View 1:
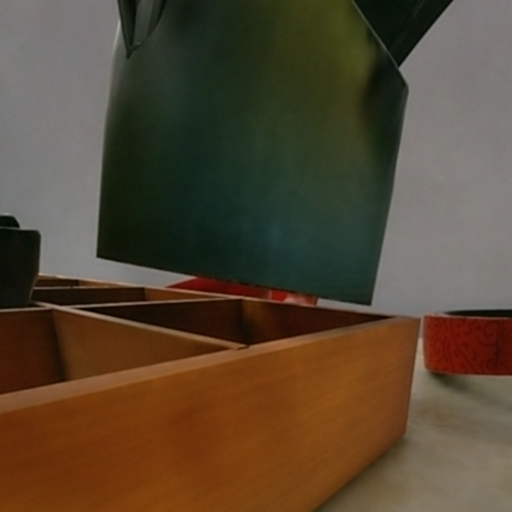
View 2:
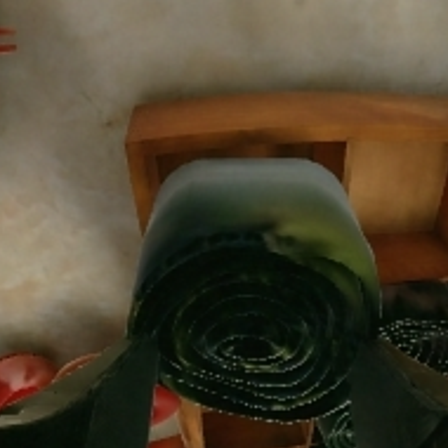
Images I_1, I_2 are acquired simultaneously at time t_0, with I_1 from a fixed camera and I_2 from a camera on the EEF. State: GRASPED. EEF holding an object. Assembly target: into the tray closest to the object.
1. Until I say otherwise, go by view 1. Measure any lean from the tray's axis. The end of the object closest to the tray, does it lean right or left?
It leans left.

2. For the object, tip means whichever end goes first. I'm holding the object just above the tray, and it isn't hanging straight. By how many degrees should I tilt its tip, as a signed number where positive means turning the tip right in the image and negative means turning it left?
8.0°

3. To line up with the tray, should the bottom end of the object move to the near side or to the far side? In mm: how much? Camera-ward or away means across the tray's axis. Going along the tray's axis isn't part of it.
Near side, 0.8 mm

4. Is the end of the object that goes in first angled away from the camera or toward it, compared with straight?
toward
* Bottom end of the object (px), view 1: [243, 286]
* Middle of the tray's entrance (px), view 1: [242, 313]
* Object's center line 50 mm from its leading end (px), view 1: [263, 125]
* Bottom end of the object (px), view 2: [251, 243]
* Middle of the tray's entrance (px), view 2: [250, 230]
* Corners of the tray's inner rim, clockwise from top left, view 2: [143, 156], [347, 140], [329, 289], [171, 307]
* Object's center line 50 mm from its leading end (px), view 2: [250, 326]
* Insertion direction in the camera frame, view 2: [-0.15, -0.70, 0.70]
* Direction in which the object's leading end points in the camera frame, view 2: [0.01, -0.68, 0.74]
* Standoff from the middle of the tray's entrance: 9.0 mm
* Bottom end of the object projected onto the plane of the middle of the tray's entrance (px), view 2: [248, 231]
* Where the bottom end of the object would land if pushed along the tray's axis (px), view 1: [243, 312]

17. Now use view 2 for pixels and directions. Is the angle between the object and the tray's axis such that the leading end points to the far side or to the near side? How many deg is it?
Far side, 4.0 degrees

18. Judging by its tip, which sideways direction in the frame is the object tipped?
Right

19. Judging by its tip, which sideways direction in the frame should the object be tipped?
Left
